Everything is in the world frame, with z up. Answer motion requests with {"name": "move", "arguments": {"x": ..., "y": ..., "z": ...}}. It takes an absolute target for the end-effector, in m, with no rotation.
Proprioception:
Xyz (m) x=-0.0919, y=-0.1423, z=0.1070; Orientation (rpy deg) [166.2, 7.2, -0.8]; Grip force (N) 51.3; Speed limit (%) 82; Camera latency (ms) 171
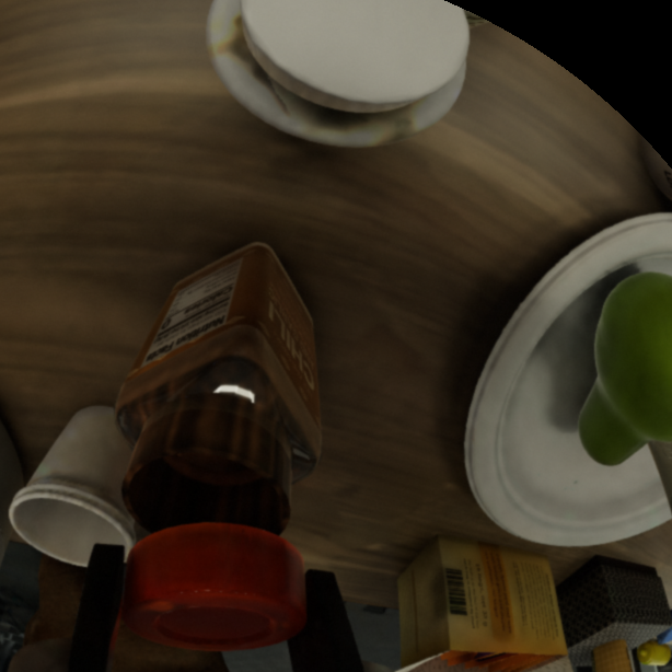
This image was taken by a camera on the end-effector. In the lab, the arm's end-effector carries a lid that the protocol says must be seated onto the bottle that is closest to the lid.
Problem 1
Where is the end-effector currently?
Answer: x=-0.0919, y=-0.1423, z=0.1070
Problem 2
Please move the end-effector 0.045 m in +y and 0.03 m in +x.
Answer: {"name": "move", "arguments": {"x": -0.0619, "y": -0.0973, "z": 0.1070}}
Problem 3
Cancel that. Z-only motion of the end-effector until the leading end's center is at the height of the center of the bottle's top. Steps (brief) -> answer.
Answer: Now at x=-0.0919, y=-0.1423, z=0.1070
Move by x=0.0000, y=0.0000, z=-0.0047
x: -0.0919 + 0.0000 = -0.0919
y: -0.1423 + 0.0000 = -0.1423
z: 0.1070 - 0.0047 = 0.1023
Answer: {"name": "move", "arguments": {"x": -0.0919, "y": -0.1423, "z": 0.1023}}
